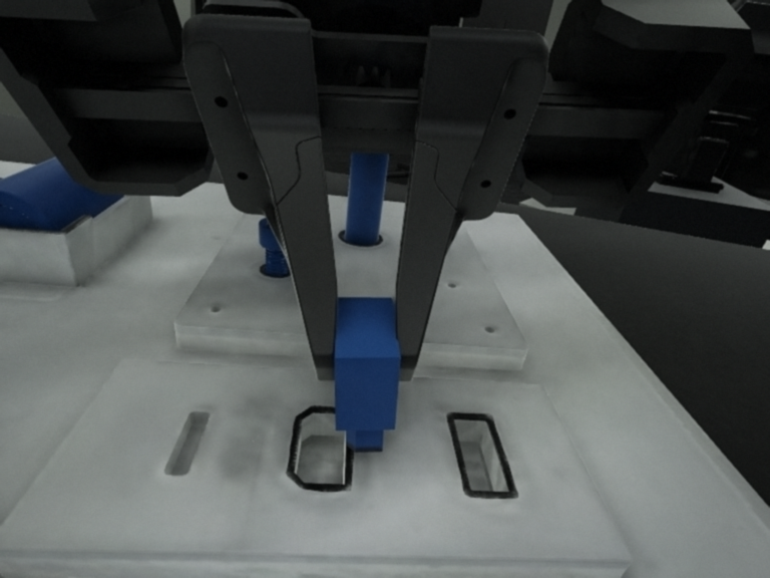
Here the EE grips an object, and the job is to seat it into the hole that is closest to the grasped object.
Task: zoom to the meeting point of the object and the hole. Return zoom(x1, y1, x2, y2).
zoom(210, 270, 470, 530)
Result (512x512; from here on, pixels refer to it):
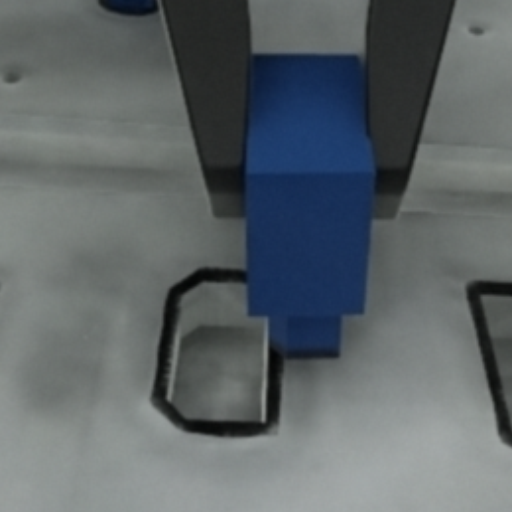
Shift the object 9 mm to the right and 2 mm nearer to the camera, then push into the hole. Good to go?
No. That move goes the wrong way. Swing the object's upper end 5° to the right, pivoting on its bottom. Shift the object 9 mm to the left and 2 mm nearer to the camera. Then slide it straight in.
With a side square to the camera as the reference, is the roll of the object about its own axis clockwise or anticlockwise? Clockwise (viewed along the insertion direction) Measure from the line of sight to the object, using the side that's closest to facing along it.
anticlockwise
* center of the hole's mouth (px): (221, 343)
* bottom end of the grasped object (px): (302, 300)
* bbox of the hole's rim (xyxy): [166, 277, 269, 422]
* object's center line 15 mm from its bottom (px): (304, 198)
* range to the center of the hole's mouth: 10.7 cm
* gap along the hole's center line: 5 mm
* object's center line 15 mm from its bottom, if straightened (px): (315, 200)
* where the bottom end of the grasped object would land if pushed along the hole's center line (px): (297, 333)
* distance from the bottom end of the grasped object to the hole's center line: 9 mm
